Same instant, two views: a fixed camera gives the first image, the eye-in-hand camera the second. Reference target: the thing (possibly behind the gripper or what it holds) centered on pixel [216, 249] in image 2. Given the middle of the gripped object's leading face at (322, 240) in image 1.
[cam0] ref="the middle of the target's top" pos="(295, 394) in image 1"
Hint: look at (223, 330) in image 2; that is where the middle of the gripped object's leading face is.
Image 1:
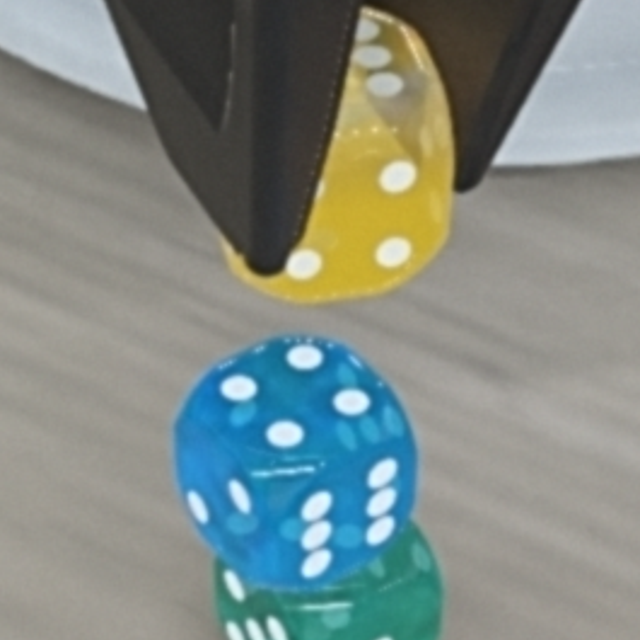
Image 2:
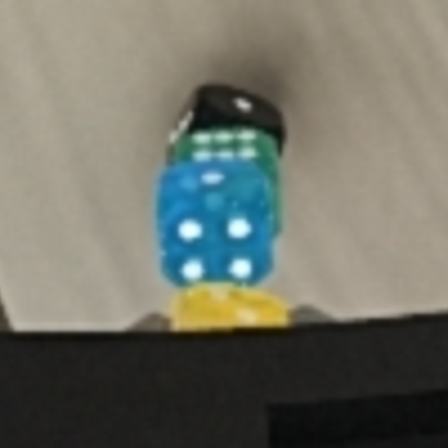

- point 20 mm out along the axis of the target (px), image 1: (296, 168)
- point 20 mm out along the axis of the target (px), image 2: (220, 332)
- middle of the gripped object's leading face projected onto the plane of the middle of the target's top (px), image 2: (220, 266)
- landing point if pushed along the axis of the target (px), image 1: (319, 412)
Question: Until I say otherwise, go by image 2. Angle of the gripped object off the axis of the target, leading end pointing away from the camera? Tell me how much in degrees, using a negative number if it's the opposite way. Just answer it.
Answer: 0
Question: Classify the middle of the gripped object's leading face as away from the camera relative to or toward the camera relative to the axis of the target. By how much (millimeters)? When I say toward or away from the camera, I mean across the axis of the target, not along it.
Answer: 2.5 mm away
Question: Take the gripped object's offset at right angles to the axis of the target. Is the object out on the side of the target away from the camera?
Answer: Yes
